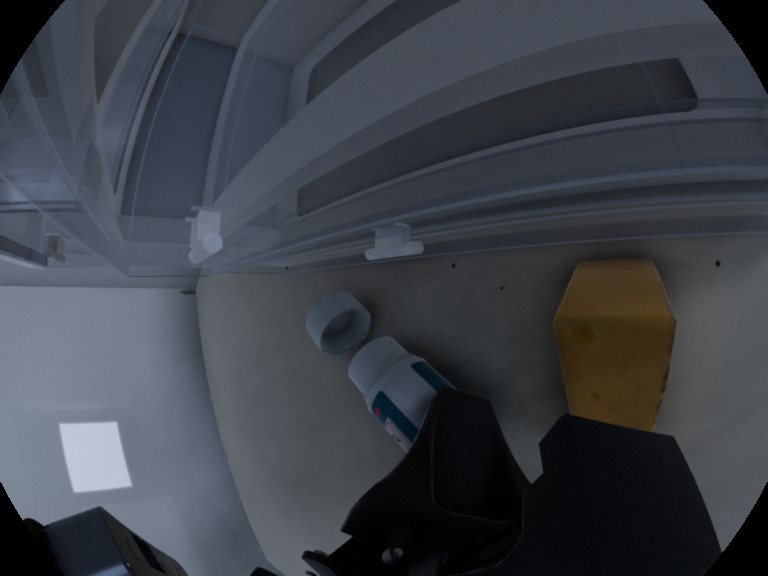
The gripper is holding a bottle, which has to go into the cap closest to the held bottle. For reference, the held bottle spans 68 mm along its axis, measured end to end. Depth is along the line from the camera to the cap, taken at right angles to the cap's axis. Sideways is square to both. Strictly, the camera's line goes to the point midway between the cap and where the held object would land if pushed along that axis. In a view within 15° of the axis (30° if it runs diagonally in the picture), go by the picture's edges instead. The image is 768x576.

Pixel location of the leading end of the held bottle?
[372, 359]
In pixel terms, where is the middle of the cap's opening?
[346, 332]
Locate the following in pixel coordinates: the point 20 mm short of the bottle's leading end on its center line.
[397, 385]
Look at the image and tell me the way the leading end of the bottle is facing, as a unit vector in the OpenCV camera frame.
[-0.61, -0.49, 0.62]
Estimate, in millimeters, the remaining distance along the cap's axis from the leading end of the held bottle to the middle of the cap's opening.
26.1 mm
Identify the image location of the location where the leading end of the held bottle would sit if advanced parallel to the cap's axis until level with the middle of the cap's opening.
[346, 330]
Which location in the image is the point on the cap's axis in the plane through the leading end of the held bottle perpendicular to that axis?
[373, 361]
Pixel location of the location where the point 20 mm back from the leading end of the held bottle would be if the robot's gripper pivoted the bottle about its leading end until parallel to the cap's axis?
[397, 385]
